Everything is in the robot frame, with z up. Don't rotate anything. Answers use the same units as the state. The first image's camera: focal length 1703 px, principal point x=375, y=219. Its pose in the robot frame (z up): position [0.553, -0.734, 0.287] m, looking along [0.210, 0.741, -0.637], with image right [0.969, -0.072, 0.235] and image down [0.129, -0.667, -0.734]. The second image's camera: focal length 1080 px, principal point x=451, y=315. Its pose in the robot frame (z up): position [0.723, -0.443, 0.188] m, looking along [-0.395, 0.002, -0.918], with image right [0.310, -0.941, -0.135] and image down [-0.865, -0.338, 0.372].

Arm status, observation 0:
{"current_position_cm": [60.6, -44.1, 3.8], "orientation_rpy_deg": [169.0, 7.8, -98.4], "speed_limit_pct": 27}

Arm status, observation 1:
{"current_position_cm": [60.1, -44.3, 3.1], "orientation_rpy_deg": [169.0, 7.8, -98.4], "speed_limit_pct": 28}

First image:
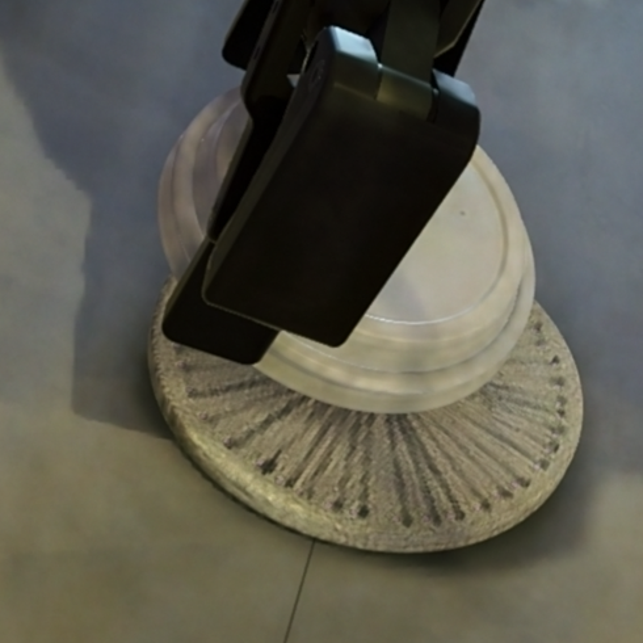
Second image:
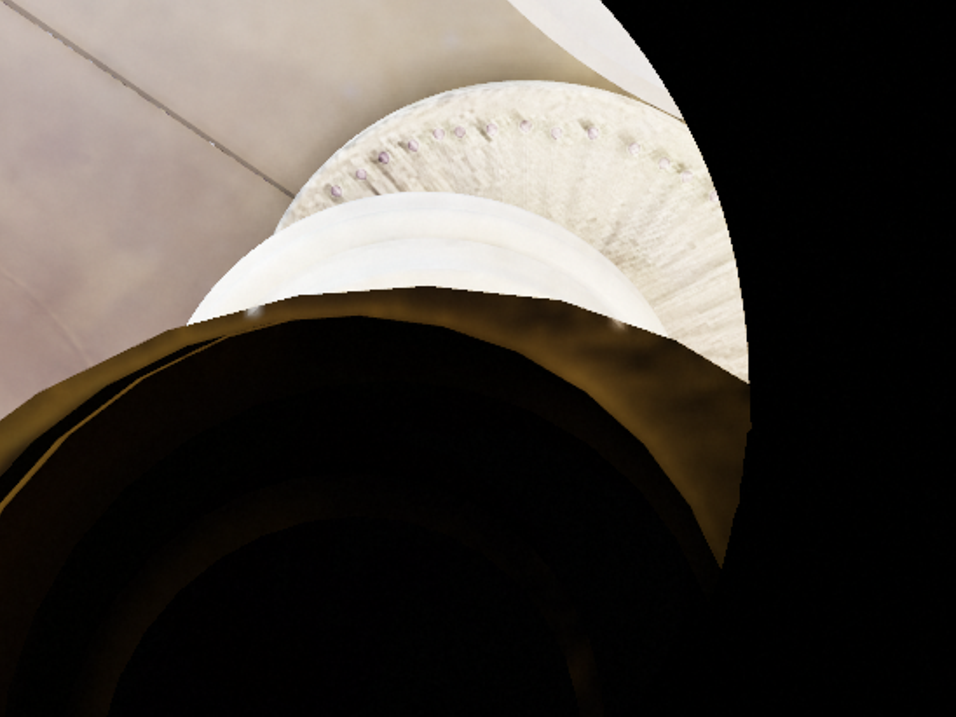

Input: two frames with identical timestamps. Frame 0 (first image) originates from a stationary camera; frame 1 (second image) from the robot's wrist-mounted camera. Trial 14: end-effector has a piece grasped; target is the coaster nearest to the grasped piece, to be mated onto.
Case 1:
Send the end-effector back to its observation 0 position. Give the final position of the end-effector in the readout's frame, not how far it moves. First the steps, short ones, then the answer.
Now at [60.1, -44.3, 3.1]
Move by [0.5, 0.2, 0.7]
x: 60.1 + 0.5 = 60.6
y: -44.3 + 0.2 = -44.1
z: 3.1 + 0.7 = 3.8
Answer: [60.6, -44.1, 3.8]
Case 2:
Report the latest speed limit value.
28%
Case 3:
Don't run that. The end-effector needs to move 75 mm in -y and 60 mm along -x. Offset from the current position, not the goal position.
[-6.0, -7.5, 0.0]
